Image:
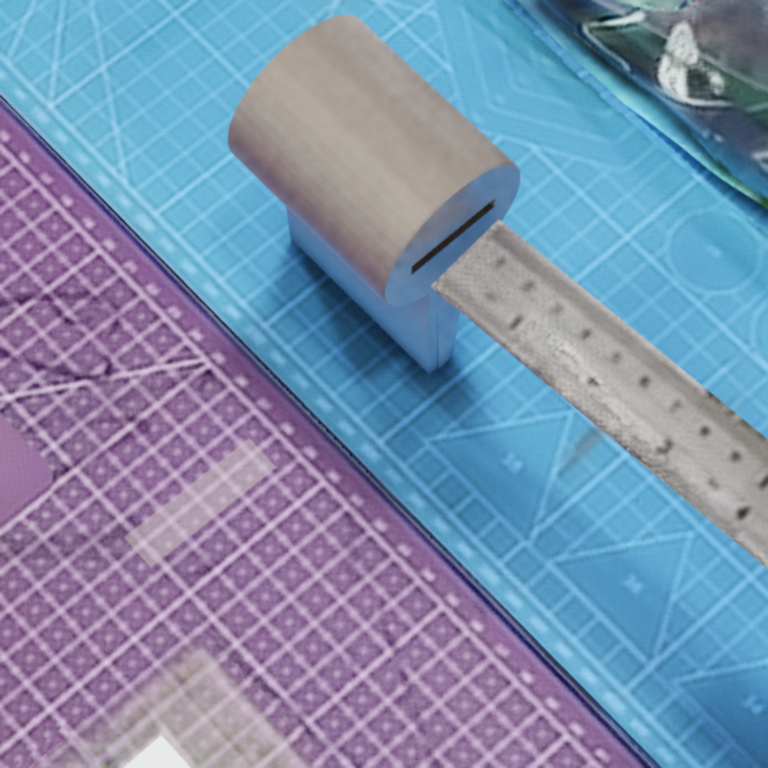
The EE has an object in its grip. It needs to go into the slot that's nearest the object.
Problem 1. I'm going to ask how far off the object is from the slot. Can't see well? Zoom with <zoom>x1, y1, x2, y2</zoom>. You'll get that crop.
<zoom>358, 90, 768, 500</zoom>
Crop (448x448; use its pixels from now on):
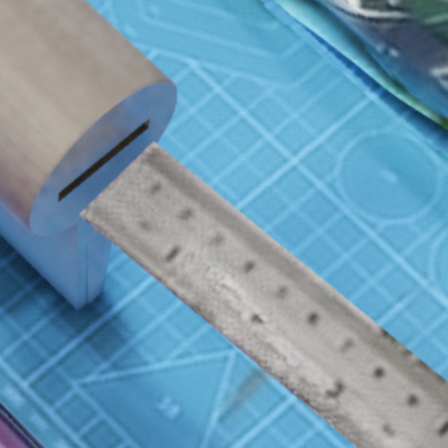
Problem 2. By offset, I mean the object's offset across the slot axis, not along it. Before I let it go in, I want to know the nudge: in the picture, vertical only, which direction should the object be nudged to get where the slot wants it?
Up
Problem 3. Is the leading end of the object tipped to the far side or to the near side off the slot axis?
near side
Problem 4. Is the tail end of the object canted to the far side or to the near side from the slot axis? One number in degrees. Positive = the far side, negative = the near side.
+2
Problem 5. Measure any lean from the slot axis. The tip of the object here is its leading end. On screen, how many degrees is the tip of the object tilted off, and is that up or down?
4°, down
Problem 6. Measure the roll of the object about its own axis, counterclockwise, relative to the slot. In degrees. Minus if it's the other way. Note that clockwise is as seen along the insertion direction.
+1
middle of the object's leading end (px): x=117, y=178
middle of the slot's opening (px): x=104, y=160
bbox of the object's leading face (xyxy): [79, 140, 153, 215]
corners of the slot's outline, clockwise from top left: x=58, y=193, x=149, y=118, x=148, y=127, x=58, y=202
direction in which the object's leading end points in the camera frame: [-0.73, -0.63, 0.26]
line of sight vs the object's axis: 74 degrees
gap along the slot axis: 5.6 mm
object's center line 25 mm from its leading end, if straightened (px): x=190, y=247
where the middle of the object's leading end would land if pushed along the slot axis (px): x=100, y=162
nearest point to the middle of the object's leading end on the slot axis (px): x=120, y=175
